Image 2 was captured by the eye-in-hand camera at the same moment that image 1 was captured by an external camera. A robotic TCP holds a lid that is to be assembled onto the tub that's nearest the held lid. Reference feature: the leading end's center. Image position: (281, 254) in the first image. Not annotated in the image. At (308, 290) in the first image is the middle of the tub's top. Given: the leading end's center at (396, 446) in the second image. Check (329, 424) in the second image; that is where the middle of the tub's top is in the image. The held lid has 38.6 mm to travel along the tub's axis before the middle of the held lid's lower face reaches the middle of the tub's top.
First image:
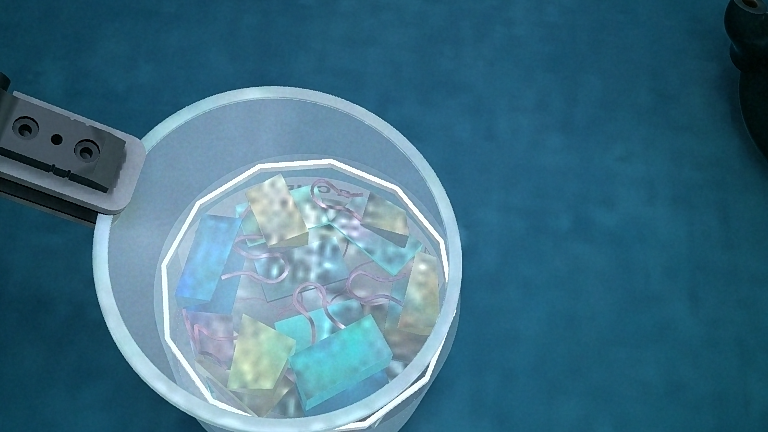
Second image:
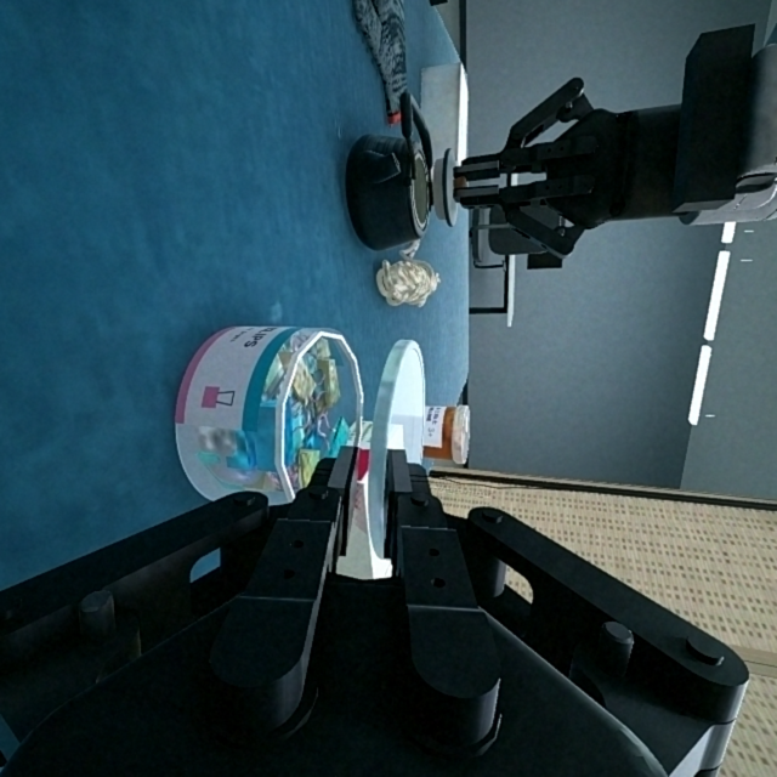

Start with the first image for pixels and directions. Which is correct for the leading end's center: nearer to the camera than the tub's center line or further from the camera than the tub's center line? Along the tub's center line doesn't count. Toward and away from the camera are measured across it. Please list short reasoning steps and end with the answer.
The first image: leading end at (281, 254), tub at (308, 290)
The second image: leading end at (396, 446), tub at (329, 424)
Let g be the gap along the axis, d the offset away from the first image's camera, and s the offset to the right in the first image
s ≈ -8.6 mm
In the first image it looks 9.2 mm out along the axis: 0.36 g + 0.93 d + 0.04 s = 9.2
In the second image it looks 32.6 mm out along the axis: 0.91 g - 0.2 d + 0.37 s = 32.6
Solving: g = 38.3 mm, d = -4.6 mm
Answer: nearer

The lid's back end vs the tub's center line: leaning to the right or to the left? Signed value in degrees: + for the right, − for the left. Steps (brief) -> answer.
Leading end at (281, 254)
10 mm back along its center line: (284, 242)
If it were straight, that would be at (282, 240)
The difference has a component of 2.6 px to the right
At about 3.68 px/mm, that's 2.6 / 3.68 = 0.7 mm
Its back end leans asin(0.7 / 10) = 4° that way, so its leading end points to the left
Answer: 4

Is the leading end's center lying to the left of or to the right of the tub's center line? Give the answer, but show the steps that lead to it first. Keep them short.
Leading end at (281, 254), tub at (308, 290)
Gap along the axis ≈ 38.6 mm
Pushed straight on, it lands at (280, 301)
Its miss has a component of 27.2 px to the left
Scale that way ≈ 3.14 px/mm
Offset = 27.2 / 3.14 = 8.7 mm
Answer: left

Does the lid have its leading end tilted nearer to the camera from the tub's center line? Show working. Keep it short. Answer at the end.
If it were straight, the lid would be seen about 23° from end-on
It's seen about 20° from end-on
Its back end leans 23 - 20 = 3° nearer to the camera, so its leading end points further from the camera
Answer: no

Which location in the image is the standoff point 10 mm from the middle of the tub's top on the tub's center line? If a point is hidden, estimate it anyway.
(309, 278)

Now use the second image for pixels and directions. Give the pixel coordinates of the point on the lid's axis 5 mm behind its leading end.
(406, 447)

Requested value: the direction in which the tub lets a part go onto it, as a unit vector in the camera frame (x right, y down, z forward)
[-0.95, -0.04, 0.30]

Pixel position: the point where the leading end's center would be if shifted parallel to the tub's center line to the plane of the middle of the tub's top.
(324, 440)
